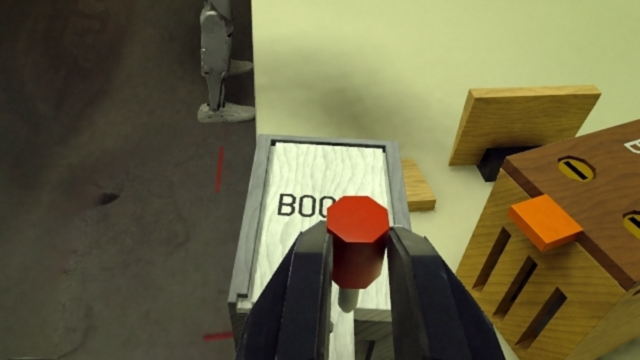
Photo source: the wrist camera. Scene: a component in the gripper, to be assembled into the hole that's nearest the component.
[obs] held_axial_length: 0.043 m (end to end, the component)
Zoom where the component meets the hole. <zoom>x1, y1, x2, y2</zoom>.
<zoom>260, 190, 430, 360</zoom>
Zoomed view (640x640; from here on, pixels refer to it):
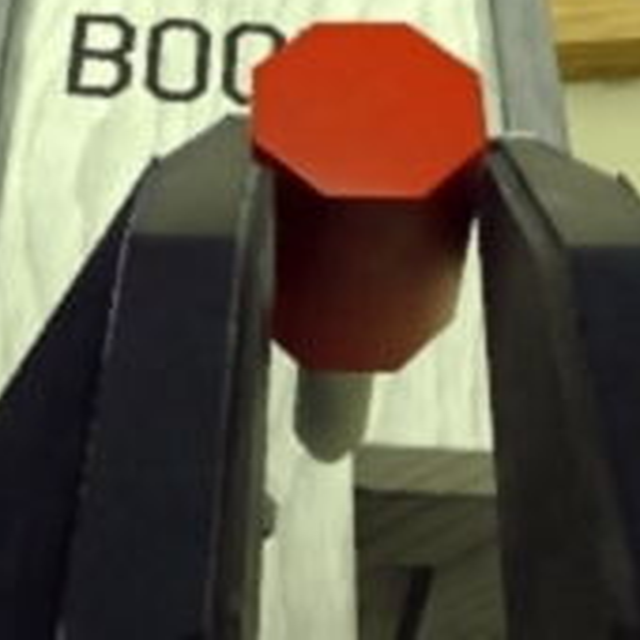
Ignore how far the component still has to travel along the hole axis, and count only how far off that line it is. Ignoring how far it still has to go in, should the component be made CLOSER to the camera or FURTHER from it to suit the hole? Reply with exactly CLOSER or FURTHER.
FURTHER
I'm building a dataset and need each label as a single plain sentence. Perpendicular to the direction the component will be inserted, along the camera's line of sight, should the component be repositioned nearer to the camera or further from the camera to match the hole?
It should be repositioned further from the camera.
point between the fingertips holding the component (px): (354, 192)
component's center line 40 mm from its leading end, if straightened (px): (382, 129)
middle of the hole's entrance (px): (241, 509)
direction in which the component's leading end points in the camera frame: [-0.02, 0.71, 0.70]
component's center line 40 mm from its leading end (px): (364, 133)
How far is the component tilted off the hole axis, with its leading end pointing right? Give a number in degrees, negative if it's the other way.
2
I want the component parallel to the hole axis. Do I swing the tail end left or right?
right
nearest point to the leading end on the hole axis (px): (261, 334)
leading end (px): (326, 448)
